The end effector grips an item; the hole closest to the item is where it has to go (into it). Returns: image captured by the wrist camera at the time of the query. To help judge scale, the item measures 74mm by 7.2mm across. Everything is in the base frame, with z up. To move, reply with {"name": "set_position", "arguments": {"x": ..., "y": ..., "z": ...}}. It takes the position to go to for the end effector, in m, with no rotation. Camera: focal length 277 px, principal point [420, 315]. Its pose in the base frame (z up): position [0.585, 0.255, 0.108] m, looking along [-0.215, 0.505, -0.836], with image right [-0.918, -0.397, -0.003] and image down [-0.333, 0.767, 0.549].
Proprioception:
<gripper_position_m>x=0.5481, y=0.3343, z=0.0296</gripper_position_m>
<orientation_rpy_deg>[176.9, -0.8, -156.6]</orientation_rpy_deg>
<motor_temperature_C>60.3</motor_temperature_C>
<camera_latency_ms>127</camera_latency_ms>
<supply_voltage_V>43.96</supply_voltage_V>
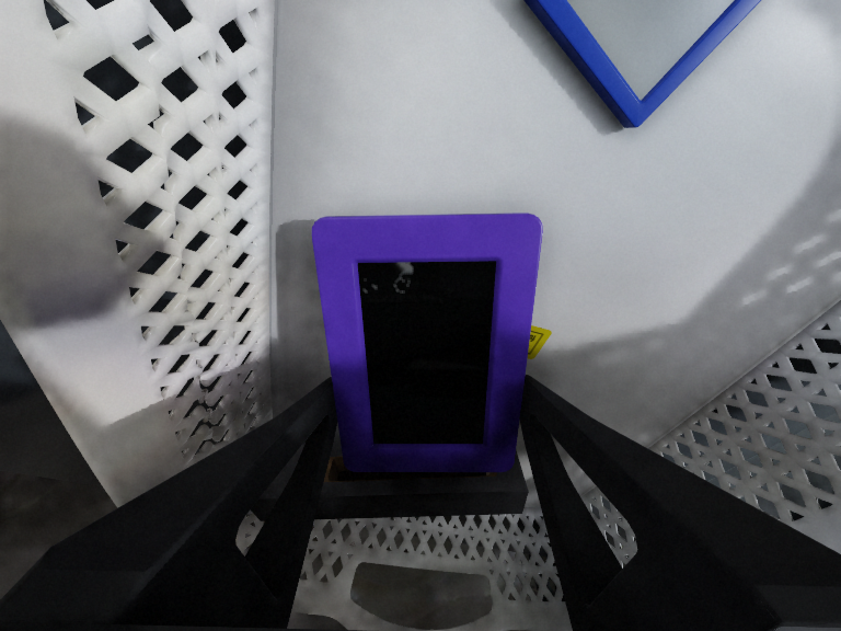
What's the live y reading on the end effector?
0.3343 m
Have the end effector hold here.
{"name": "set_position", "arguments": {"x": 0.5481, "y": 0.3343, "z": 0.0296}}
